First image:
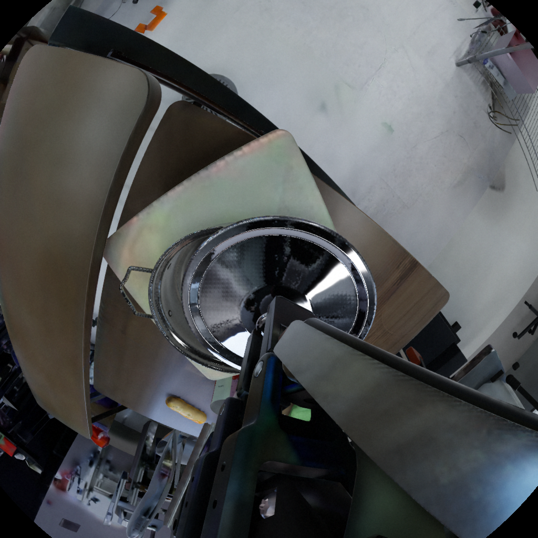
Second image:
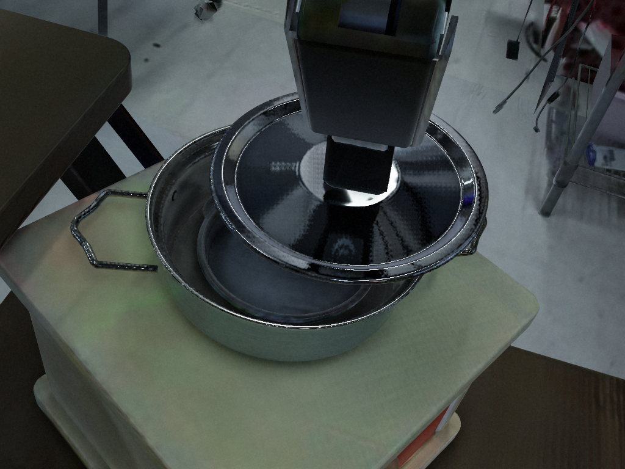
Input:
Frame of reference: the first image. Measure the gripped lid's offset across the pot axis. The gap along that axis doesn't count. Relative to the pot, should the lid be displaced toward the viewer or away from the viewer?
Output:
Away from the viewer

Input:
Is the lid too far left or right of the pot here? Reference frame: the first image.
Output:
right

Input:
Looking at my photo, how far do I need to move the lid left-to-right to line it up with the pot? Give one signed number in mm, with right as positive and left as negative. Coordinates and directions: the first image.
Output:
-21.5 mm

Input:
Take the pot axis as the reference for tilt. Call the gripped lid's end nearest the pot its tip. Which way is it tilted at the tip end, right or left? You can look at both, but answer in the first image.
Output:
right

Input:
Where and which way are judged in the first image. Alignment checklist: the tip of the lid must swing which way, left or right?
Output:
left
